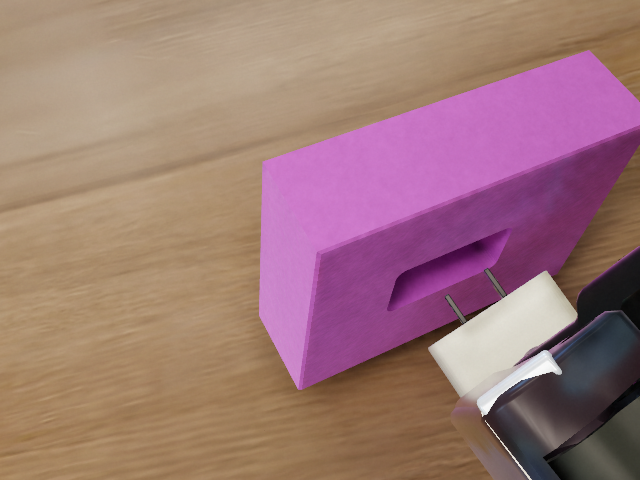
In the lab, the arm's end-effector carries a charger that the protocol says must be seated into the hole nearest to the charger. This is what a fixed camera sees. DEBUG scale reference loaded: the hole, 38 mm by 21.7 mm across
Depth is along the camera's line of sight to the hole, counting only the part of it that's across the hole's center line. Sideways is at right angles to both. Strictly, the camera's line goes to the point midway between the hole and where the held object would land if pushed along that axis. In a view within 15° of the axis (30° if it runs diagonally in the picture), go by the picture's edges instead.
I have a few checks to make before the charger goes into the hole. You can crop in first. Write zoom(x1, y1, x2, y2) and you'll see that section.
zoom(340, 140, 580, 380)
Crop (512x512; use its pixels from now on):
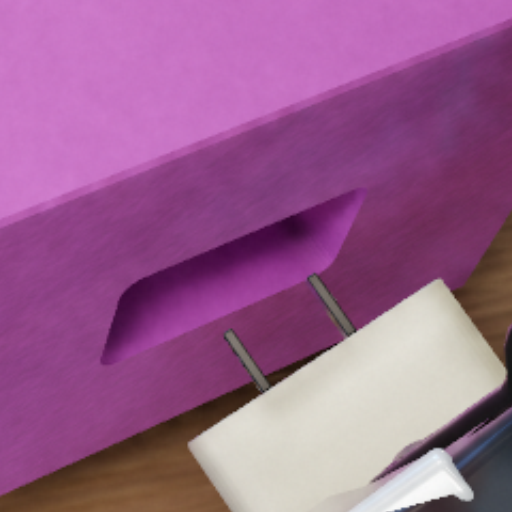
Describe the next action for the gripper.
Tilt the charger's rear end 16 degrees nearer to the camera, pivoting on its leading end. Twist it 26 degrees clockwise, as seen from its rear end. Move the charger 2 mm to the left and 3 mm further from the camera. Then push it straight in.
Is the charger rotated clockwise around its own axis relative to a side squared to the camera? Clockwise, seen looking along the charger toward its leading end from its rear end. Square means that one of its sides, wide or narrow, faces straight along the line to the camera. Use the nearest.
yes
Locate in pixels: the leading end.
(268, 304)
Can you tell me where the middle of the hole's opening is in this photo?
(233, 277)
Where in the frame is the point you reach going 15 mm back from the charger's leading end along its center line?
(337, 403)
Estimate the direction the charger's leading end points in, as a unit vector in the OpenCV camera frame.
[-0.54, -0.82, 0.21]
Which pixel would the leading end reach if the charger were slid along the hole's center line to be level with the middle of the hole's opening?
(239, 263)
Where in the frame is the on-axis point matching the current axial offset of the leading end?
(261, 318)
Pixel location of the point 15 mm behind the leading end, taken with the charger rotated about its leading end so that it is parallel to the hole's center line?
(335, 399)
